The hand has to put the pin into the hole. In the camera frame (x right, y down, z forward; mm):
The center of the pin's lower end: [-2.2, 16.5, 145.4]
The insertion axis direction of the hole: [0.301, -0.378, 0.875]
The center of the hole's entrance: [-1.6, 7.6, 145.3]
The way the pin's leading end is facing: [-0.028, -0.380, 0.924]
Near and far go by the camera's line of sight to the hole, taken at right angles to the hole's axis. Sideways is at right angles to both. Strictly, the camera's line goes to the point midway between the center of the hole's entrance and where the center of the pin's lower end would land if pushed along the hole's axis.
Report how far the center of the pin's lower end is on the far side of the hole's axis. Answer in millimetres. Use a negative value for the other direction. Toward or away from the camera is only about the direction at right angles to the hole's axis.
6.9
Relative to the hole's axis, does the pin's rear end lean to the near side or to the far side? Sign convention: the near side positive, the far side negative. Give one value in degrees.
11
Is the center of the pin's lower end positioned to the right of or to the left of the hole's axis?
Right
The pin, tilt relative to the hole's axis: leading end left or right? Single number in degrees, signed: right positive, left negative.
-16
